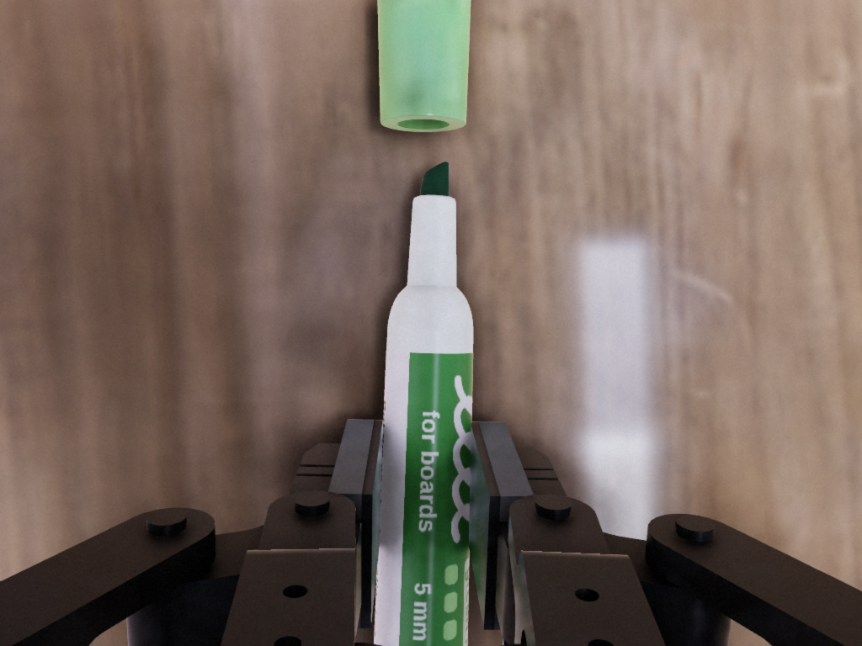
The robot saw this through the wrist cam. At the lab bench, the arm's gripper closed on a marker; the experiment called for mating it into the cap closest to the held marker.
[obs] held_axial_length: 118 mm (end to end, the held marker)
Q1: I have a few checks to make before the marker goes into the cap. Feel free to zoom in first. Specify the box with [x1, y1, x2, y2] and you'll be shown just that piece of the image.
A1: [330, 40, 580, 290]
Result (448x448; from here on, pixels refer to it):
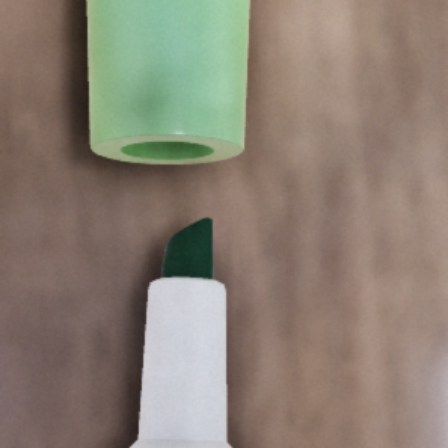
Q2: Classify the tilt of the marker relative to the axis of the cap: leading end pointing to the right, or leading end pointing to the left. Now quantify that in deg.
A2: 1° right
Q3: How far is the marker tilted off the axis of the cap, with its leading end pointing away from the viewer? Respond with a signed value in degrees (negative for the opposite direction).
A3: 1
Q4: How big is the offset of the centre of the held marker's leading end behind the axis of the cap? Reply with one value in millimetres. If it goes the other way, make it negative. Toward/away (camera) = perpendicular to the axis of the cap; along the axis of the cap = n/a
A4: 1.5
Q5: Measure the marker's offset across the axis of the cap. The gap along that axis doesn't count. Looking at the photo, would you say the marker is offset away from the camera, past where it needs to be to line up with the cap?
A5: Yes
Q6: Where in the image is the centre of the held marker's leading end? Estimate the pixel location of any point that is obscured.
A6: (197, 218)
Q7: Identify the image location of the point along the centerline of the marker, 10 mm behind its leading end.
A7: (194, 315)
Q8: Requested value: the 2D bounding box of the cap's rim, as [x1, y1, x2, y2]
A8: [120, 141, 213, 159]
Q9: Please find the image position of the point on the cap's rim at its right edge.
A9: (214, 150)
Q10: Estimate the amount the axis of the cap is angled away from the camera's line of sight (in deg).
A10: 79
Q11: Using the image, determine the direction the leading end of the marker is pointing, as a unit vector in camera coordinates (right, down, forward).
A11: [0.03, -1.00, -0.02]
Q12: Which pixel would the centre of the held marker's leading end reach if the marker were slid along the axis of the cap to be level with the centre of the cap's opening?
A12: (197, 153)
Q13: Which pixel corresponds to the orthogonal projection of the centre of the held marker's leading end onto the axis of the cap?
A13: (166, 215)
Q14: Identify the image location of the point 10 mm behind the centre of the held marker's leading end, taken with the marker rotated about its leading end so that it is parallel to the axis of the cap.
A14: (196, 315)
